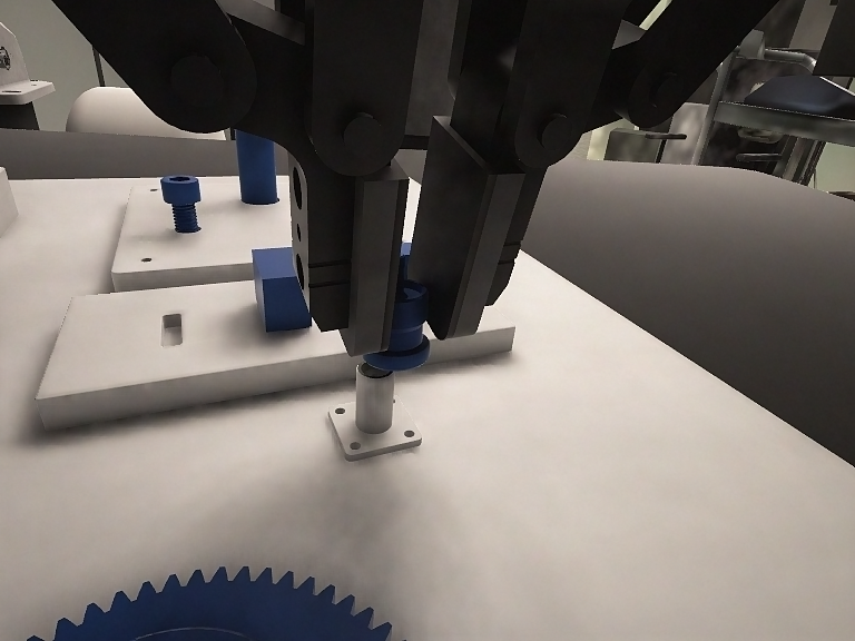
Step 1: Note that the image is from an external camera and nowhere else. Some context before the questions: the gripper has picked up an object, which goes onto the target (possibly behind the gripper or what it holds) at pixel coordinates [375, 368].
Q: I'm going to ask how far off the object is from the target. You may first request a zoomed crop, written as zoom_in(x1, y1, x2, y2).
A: zoom_in(320, 260, 460, 400)
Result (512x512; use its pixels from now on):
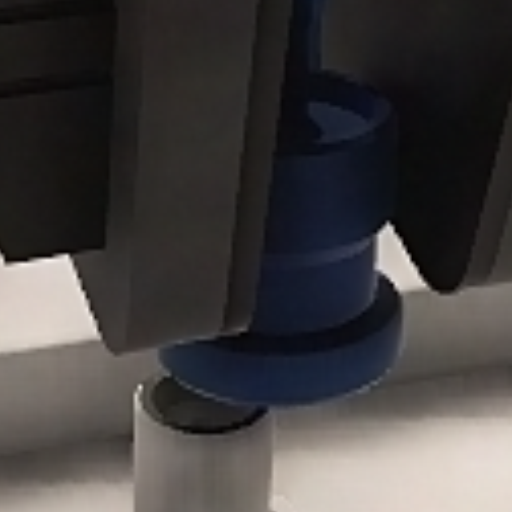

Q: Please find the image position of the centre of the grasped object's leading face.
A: (279, 349)

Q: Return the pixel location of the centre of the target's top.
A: (205, 396)

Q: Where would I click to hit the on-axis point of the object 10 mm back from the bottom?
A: (279, 191)

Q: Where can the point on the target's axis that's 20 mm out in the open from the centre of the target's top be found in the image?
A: (216, 82)

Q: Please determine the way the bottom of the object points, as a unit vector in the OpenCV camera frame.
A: [-0.02, 0.91, 0.41]

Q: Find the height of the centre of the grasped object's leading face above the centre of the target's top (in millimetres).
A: 2.6 mm

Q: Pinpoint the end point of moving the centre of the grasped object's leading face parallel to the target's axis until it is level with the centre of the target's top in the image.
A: (277, 386)

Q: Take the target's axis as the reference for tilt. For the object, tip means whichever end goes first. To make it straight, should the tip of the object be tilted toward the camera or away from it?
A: The tip should be tilted 4° away from the camera.

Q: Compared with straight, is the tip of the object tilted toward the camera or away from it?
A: The tip is tilted 4° toward the camera.

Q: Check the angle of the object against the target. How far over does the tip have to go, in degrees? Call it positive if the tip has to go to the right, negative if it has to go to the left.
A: -3°

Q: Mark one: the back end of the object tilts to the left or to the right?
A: left

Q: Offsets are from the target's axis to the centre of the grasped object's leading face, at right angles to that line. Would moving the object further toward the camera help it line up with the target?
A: Yes

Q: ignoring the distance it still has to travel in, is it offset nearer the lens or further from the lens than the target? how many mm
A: further from the lens, 1.4 mm
